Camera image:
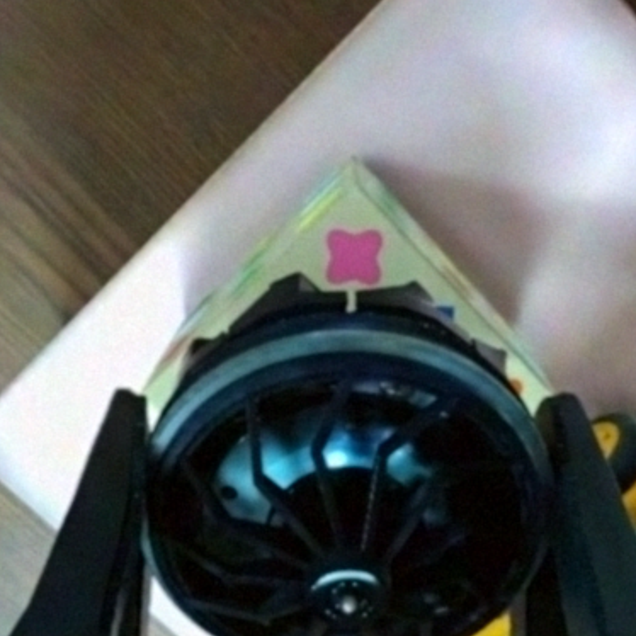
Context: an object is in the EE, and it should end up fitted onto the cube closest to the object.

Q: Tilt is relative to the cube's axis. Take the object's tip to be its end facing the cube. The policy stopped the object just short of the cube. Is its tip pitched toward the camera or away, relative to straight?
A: Its tip is pitched toward the camera.
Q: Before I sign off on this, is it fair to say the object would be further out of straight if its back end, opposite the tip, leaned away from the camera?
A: Yes
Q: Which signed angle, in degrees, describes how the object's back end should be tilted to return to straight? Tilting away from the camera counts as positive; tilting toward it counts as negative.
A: -12.5°
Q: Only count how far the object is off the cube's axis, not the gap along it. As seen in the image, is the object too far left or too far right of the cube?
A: Too far left
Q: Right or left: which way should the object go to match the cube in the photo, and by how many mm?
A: Right, 1.1 mm
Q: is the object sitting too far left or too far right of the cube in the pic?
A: too far left
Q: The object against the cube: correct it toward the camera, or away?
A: away
